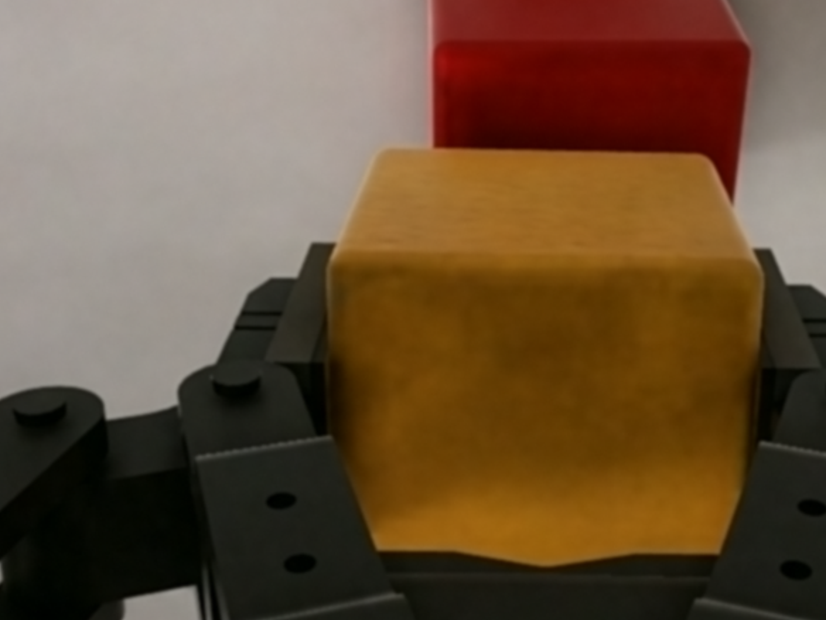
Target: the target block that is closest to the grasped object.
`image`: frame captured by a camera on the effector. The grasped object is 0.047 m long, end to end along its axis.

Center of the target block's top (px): x=587, y=191
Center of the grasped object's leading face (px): x=539, y=306
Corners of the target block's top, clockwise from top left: x=434, y=49, x=754, y=48, x=722, y=315, x=435, y=321
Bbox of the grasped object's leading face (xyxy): [374, 144, 711, 457]
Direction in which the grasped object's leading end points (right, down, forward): [0.00, -0.28, 0.96]
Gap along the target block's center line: 17.2 mm
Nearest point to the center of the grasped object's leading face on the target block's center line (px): x=601, y=252
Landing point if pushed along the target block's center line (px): x=530, y=242
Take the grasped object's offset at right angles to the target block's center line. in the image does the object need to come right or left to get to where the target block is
right
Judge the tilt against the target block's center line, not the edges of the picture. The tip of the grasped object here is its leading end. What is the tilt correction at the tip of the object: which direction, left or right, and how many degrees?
Left, 2.1°
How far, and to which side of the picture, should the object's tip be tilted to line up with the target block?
2.1° to the left
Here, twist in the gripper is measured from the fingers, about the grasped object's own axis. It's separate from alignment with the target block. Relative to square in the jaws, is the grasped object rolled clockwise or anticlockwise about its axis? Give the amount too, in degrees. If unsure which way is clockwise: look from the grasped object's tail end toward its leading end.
0.4 deg clockwise
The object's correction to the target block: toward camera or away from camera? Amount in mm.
Toward camera, 7.2 mm.
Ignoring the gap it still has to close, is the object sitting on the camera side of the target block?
No
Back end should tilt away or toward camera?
away
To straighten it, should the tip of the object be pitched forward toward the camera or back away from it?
The tip should be pitched forward toward the camera.
